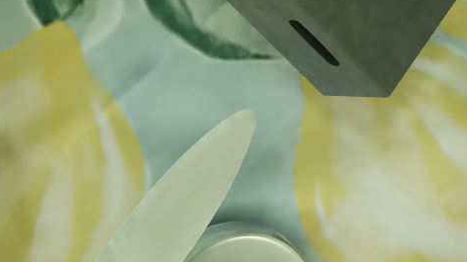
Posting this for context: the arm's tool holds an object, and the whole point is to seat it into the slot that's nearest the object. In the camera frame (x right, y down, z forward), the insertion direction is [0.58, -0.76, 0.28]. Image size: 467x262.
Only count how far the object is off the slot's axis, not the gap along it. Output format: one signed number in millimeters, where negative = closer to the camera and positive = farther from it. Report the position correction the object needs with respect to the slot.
-2.3
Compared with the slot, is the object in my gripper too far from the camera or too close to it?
It's too far from the camera.
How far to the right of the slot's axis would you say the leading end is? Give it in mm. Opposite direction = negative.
-1.7
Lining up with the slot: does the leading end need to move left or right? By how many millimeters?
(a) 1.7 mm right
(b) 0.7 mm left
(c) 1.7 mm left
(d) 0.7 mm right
a
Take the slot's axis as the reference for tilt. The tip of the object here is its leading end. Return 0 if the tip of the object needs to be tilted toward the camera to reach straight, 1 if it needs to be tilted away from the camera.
0
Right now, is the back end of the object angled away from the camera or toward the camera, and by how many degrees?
Toward the camera, 12 degrees
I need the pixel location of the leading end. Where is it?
(251, 111)
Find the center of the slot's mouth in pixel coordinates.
(314, 43)
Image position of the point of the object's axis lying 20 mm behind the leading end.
(190, 193)
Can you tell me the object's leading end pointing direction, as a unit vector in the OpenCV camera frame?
[0.53, -0.69, 0.48]
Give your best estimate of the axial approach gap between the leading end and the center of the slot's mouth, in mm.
17.6
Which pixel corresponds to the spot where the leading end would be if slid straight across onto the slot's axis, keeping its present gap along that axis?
(261, 114)
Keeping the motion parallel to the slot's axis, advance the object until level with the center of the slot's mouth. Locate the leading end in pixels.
(304, 41)
